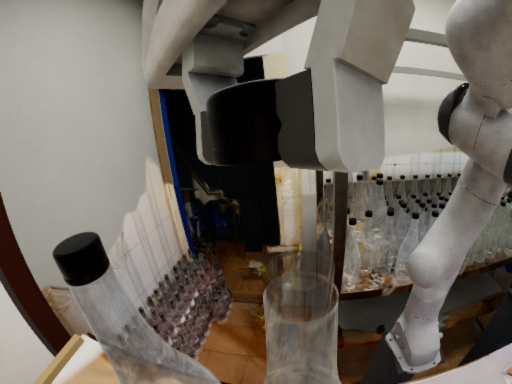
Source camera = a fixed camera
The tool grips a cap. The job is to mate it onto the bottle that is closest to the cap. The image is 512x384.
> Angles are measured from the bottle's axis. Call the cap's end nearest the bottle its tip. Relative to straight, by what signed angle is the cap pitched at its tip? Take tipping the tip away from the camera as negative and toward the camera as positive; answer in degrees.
+4°

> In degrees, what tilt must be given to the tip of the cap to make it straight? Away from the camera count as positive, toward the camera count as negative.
+4°

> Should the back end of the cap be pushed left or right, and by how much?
Right, 2°

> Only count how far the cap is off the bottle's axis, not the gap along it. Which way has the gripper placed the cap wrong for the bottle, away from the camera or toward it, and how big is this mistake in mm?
Toward the camera, 1.9 mm.

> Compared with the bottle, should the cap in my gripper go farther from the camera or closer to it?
It should go farther from the camera.

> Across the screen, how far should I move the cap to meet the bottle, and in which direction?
6.7 mm to the right

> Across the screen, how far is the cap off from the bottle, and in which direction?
6.7 mm to the left

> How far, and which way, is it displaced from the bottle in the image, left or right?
6.7 mm left
